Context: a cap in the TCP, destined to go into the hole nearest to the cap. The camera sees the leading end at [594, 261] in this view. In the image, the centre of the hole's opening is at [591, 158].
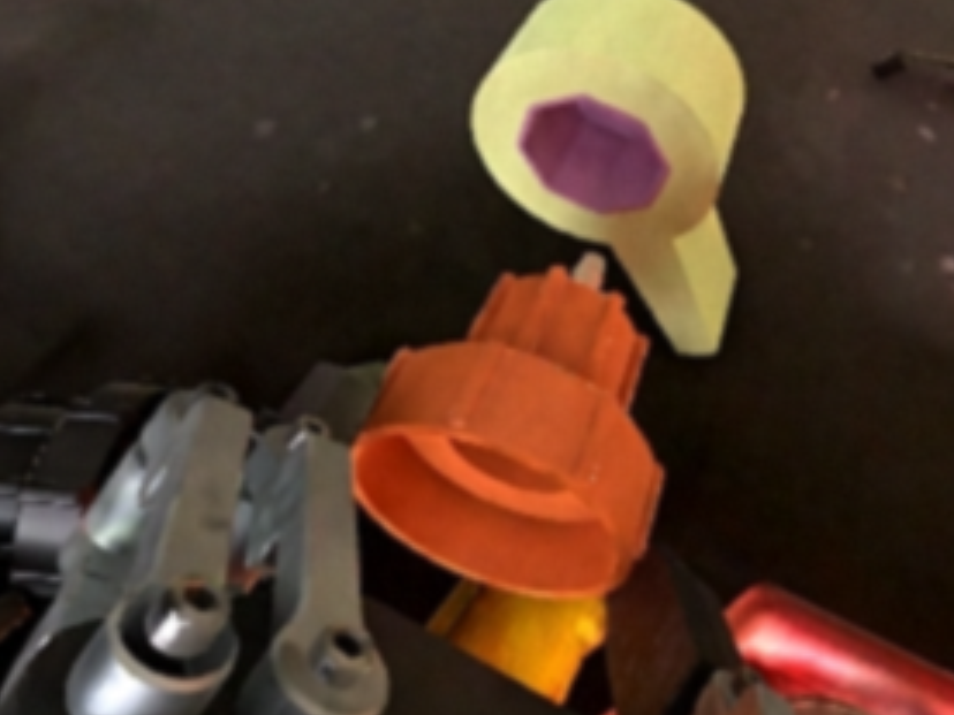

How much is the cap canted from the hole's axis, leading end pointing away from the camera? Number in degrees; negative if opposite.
4.4
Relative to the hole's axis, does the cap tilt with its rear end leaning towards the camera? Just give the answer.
yes
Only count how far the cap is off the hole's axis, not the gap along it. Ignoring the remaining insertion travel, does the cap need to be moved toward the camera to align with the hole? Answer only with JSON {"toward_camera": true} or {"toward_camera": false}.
{"toward_camera": true}
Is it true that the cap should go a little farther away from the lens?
No
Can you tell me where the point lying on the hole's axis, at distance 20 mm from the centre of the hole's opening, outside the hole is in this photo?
[567, 207]
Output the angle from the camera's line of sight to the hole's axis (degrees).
47.5°
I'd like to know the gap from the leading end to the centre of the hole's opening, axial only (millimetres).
29.3 mm
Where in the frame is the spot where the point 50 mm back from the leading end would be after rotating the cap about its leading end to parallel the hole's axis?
[521, 433]
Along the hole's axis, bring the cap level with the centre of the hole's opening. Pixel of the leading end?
[626, 185]
